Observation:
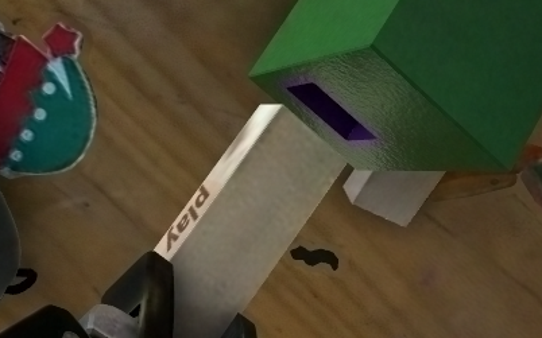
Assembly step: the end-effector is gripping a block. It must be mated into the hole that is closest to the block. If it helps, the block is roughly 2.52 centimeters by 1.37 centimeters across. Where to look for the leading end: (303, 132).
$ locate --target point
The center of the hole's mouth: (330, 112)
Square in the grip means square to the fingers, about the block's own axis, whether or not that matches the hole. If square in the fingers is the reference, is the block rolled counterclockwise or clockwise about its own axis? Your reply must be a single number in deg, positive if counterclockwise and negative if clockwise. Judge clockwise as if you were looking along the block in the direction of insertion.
0.4

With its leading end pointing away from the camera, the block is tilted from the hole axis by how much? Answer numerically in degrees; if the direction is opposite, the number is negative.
-4.5

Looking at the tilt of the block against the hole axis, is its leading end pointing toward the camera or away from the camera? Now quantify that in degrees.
Toward, 4.5°

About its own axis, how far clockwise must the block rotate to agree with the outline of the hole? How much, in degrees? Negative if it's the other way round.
-0.5

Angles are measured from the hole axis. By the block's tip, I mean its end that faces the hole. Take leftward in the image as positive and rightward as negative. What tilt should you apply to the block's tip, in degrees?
3.0°

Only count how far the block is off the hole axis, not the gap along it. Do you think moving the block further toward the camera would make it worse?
Yes

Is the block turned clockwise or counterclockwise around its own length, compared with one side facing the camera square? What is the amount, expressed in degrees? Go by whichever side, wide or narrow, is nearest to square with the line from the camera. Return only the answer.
Clockwise, 24.6°

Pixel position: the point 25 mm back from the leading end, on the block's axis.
(251, 205)

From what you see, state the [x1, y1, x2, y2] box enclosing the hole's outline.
[285, 82, 378, 140]

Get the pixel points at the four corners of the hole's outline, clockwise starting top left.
(285, 87), (313, 82), (378, 139), (346, 140)

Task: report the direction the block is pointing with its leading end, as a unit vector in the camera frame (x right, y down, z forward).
[0.60, -0.79, 0.13]

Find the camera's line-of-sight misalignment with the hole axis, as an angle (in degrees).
67.2°

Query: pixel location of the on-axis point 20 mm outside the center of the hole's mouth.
(296, 167)

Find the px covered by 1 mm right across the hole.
3.5

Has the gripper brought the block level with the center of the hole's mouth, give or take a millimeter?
No

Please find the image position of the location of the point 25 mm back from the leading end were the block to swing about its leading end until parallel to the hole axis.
(255, 207)

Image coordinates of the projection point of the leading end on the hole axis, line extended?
(305, 152)

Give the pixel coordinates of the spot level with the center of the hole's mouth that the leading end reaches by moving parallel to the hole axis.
(330, 89)
